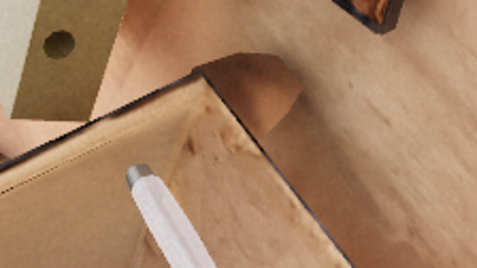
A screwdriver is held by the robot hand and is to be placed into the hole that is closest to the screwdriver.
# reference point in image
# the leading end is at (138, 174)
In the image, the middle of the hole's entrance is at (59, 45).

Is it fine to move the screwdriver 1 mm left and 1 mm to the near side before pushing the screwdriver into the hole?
No. Swing the screwdriver's rear end 4° to the far side, pivoting on its leading end. Then make that move, and push it straight in.
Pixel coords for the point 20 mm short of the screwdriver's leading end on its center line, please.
(162, 214)
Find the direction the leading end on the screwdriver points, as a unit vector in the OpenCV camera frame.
[-0.40, -0.66, 0.63]
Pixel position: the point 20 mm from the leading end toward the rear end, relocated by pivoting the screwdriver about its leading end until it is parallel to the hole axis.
(164, 217)
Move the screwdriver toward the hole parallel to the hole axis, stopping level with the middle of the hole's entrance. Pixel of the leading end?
(62, 46)
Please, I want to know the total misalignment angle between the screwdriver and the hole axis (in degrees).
4
